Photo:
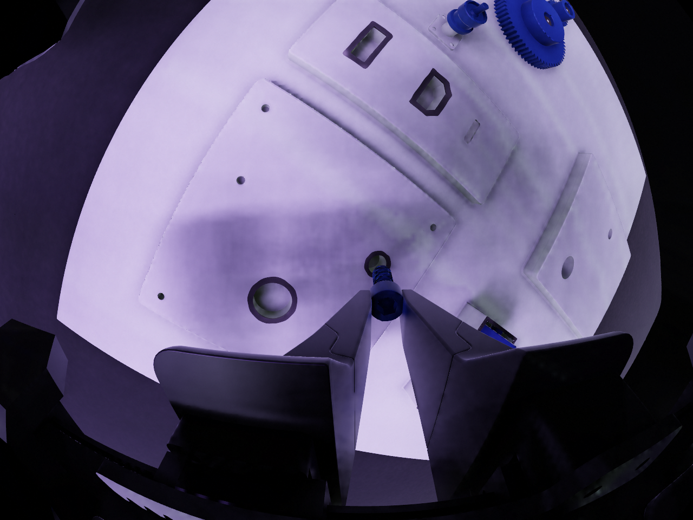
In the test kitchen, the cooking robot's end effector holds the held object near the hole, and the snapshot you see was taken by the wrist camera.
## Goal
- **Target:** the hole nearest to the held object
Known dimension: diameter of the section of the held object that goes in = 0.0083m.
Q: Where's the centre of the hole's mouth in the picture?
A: (377, 264)
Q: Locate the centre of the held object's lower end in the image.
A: (381, 273)
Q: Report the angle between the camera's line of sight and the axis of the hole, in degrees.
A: 27
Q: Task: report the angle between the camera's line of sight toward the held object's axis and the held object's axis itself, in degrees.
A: 24
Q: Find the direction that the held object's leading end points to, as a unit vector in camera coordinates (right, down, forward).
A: [0.04, -0.36, 0.93]
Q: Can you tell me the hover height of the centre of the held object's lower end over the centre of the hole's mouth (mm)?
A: 4.3
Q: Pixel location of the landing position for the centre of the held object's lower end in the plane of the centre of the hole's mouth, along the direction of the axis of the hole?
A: (378, 270)
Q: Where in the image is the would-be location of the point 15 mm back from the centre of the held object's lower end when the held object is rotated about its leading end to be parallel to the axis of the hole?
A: (395, 285)
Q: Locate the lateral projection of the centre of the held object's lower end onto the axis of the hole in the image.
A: (381, 267)
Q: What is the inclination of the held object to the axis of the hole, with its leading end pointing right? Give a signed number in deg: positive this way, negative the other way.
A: +17
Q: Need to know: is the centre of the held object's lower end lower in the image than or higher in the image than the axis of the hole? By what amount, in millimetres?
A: 2.7 mm lower
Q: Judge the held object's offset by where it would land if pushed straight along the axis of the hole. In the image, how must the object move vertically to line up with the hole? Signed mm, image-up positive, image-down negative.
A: +2.7 mm
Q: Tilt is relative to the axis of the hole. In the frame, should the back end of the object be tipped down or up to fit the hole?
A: up
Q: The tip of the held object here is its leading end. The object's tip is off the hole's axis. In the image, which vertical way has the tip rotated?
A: Up
